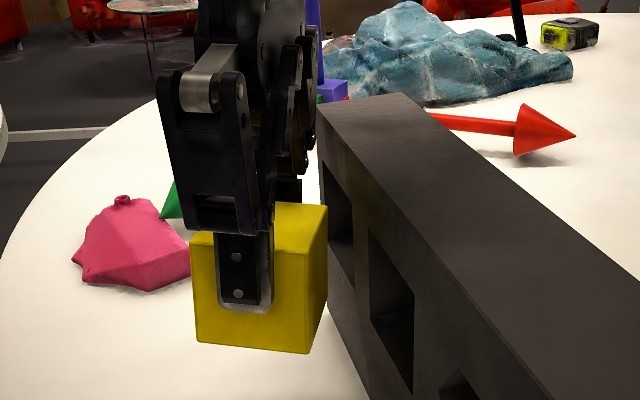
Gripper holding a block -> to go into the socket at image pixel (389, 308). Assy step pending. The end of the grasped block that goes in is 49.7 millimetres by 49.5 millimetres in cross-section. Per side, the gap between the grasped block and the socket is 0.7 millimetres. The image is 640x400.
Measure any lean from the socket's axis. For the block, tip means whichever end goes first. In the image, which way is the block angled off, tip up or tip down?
Tip down

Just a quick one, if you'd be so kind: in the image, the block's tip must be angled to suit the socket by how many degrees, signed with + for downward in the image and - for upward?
-17.7°

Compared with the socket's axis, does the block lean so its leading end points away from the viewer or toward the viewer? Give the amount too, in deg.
Toward, 19.0°

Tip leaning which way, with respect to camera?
Toward the camera.

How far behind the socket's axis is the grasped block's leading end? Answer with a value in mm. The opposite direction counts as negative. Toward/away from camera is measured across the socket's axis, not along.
+20.1

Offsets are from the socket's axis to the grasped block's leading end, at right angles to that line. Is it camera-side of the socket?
No.

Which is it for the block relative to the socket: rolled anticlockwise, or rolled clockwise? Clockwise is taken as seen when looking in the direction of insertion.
Anticlockwise

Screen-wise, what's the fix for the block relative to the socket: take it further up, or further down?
Take it further down on the screen.

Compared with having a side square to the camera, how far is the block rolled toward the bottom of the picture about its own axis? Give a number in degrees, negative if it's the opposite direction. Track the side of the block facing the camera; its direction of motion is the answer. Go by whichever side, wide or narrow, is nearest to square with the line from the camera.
+29.9

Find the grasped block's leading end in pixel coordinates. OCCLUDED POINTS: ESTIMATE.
(320, 277)

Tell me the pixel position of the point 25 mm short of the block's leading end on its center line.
(265, 272)

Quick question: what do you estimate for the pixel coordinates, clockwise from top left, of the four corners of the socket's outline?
(367, 225), (415, 294), (412, 398), (369, 319)

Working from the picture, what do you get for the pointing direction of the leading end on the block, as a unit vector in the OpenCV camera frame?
[0.98, 0.08, -0.16]

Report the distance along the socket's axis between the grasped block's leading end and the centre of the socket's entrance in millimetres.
21.8 mm

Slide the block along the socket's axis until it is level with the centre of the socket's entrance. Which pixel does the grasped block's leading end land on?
(367, 267)

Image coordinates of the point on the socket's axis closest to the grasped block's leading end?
(338, 320)

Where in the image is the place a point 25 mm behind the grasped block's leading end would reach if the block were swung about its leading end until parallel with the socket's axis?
(264, 289)
